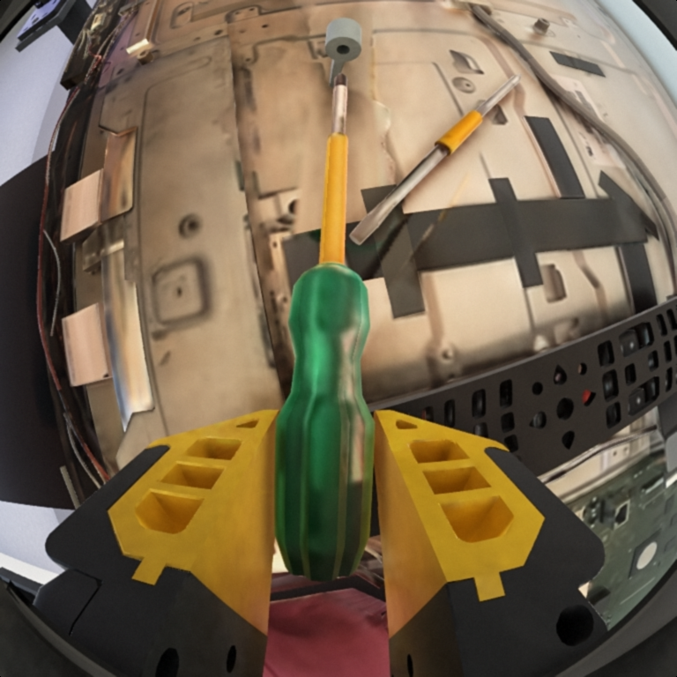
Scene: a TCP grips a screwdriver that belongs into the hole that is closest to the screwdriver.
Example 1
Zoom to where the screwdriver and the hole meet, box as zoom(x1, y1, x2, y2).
zoom(280, 20, 420, 160)
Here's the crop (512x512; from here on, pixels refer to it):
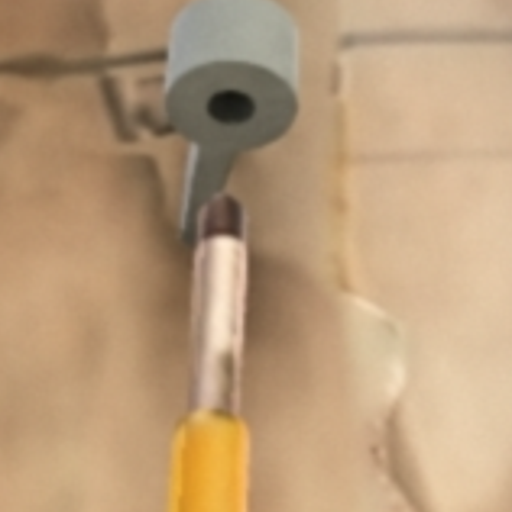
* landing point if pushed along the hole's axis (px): (229, 94)
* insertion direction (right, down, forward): [0.03, -1.00, 0.04]
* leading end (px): (224, 197)
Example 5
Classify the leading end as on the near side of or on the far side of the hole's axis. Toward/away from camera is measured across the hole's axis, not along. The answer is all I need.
near side
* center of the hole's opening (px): (230, 107)
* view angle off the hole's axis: 38 degrees
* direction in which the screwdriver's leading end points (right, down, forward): [0.03, -0.98, 0.22]
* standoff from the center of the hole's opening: 23.9 mm
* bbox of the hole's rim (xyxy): [206, 90, 255, 124]
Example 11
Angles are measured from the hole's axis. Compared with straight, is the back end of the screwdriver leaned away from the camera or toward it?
Toward the camera
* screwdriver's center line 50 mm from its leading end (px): (210, 446)
